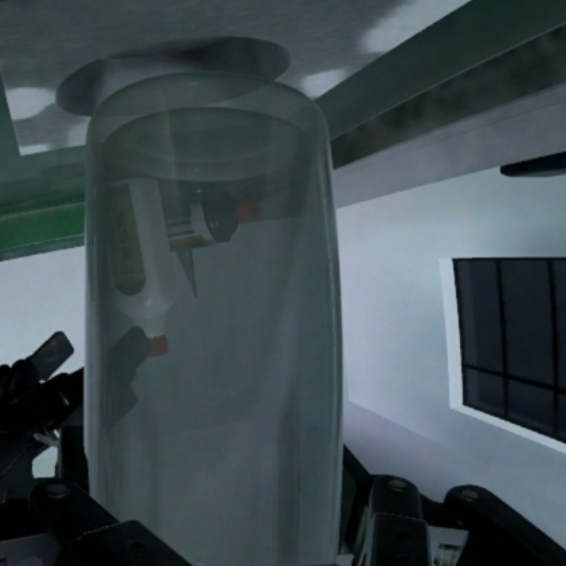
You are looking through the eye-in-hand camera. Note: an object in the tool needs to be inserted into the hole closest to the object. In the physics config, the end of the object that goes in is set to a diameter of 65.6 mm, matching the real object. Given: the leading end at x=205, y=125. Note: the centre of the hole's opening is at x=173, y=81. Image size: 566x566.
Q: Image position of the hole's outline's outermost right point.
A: x=292, y=64

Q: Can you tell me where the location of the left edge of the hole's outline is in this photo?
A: x=56, y=106

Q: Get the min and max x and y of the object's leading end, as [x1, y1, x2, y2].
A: [90, 67, 321, 166]

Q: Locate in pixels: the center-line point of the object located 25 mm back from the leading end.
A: x=209, y=209

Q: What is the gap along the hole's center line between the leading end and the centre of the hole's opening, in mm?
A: 14.4 mm

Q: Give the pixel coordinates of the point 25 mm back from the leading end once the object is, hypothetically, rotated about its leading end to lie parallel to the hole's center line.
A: x=221, y=212

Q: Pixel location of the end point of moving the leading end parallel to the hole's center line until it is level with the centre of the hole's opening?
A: x=195, y=77

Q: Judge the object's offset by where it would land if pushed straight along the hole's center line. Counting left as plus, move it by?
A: 6.4 mm

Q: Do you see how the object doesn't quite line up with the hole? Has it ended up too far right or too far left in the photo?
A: It's ended up too far right.

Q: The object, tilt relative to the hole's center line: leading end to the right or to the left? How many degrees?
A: right, 7.4°

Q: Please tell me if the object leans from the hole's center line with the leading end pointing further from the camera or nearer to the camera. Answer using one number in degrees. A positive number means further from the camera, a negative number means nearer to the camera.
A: +13.0

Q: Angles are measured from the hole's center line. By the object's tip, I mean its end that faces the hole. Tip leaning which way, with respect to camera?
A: Away from the camera.
